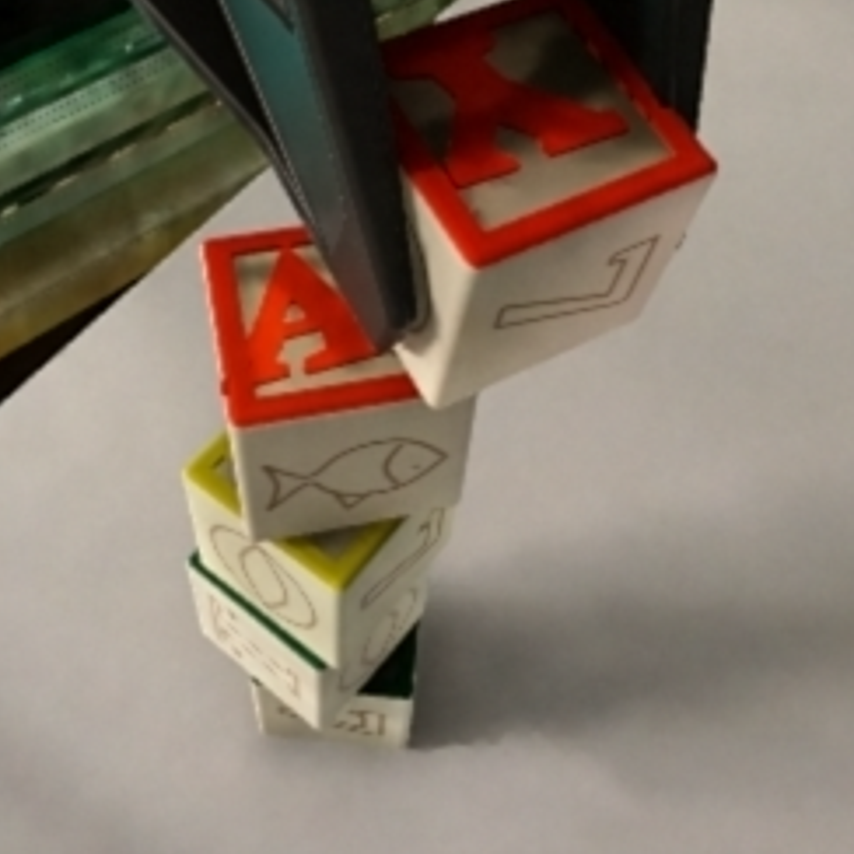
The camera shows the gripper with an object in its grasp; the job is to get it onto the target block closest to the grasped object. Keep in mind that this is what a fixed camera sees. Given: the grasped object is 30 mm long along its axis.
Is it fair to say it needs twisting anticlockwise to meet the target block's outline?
No

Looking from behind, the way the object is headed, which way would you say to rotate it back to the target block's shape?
Clockwise.

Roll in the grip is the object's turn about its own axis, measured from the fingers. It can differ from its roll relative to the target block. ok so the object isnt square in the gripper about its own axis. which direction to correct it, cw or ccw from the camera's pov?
cw

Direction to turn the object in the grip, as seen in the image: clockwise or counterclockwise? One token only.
clockwise

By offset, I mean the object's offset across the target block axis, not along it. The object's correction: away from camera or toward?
Toward the camera.

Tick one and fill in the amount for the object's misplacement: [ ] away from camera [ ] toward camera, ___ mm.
Away from camera, 5.6 mm

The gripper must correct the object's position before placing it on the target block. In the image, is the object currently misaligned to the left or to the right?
To the right

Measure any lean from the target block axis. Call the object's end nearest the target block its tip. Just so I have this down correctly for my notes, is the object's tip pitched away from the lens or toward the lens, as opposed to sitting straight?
Away

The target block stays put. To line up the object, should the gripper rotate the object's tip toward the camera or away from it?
Rotate the tip 6° toward the camera.

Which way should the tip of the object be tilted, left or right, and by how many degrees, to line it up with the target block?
Right, 4 degrees
